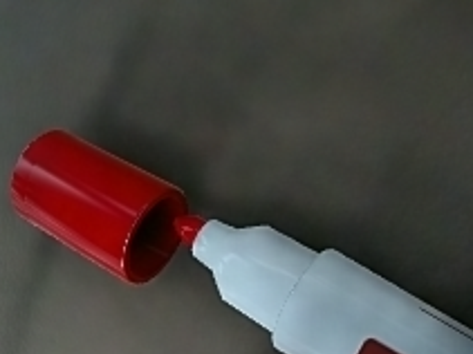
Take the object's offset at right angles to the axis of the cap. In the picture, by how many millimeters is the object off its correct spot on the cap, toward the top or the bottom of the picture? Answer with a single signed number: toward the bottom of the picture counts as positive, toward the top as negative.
-3.8 mm
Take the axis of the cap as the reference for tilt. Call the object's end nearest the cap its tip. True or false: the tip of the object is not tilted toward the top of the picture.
False
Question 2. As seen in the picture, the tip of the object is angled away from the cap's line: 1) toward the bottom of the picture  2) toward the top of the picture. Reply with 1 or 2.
2
